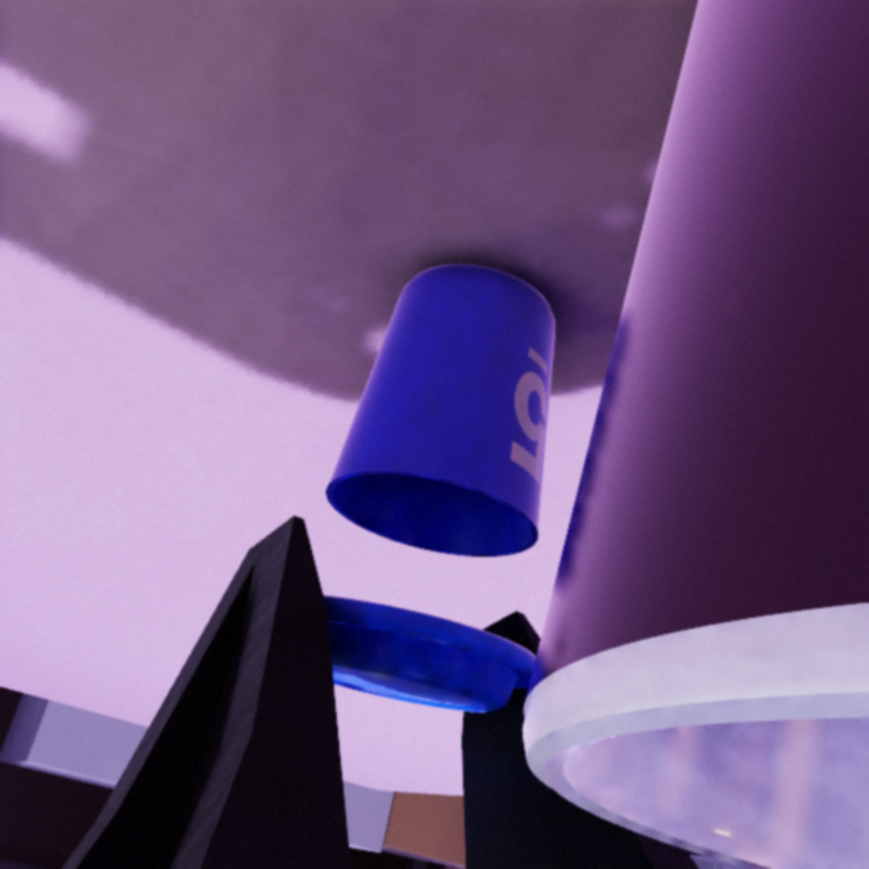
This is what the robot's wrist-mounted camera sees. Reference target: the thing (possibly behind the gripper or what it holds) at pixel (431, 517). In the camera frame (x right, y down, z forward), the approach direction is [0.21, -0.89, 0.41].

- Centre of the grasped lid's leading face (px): (401,632)
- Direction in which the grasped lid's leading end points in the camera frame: [0.21, -0.92, 0.35]
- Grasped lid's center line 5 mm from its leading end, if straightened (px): (392,669)
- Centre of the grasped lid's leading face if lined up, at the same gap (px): (403,639)
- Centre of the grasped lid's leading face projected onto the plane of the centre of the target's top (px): (429,508)

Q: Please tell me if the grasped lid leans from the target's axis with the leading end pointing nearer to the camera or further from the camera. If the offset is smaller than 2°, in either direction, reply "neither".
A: Nearer

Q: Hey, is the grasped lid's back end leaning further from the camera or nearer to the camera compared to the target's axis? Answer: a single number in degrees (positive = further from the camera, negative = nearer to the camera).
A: 4

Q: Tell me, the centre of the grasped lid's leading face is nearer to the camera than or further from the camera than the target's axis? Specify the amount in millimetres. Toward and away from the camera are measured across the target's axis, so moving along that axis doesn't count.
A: Nearer, 3.5 mm

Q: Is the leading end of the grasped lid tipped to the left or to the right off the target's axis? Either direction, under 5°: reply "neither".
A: neither
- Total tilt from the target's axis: 4°
